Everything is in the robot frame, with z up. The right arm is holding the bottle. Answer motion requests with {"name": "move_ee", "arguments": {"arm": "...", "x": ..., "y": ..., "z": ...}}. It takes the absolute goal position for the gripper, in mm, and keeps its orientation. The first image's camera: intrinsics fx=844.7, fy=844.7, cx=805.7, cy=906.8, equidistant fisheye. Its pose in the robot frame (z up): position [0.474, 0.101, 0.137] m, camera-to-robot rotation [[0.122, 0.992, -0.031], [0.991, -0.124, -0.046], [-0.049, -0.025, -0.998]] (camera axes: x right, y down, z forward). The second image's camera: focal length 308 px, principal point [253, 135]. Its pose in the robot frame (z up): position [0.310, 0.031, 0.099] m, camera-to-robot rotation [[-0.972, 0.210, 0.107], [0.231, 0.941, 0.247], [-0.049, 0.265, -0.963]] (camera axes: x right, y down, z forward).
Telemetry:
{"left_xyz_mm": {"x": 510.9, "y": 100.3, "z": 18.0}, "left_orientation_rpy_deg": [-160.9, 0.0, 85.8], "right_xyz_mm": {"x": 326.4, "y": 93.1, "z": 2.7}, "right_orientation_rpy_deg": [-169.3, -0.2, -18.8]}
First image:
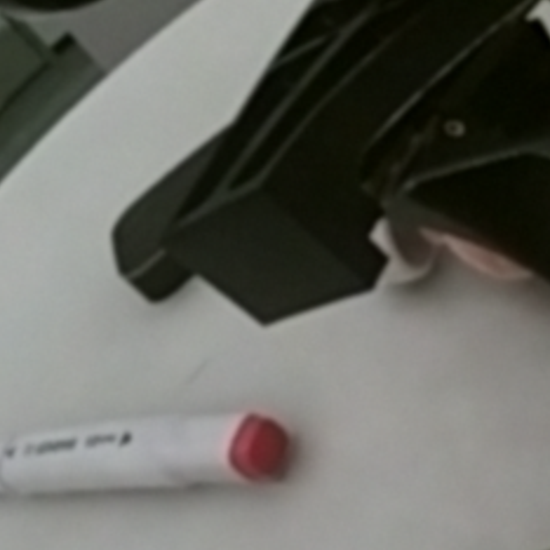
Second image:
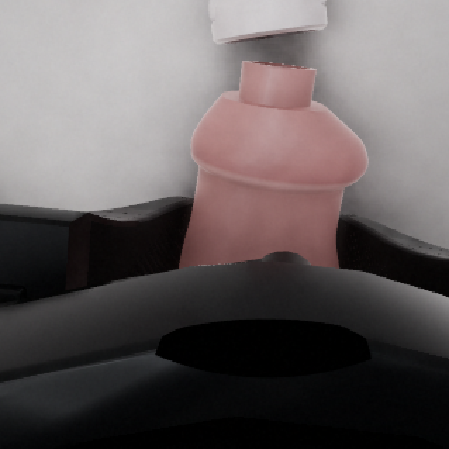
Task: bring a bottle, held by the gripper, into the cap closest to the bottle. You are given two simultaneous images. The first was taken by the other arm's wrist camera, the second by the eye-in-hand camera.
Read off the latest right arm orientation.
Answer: [-169.3, -0.2, -18.8]

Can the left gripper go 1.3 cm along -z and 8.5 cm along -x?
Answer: {"name": "move_ee", "arguments": {"arm": "left", "x": 425.9, "y": 100.3, "z": 5.0}}
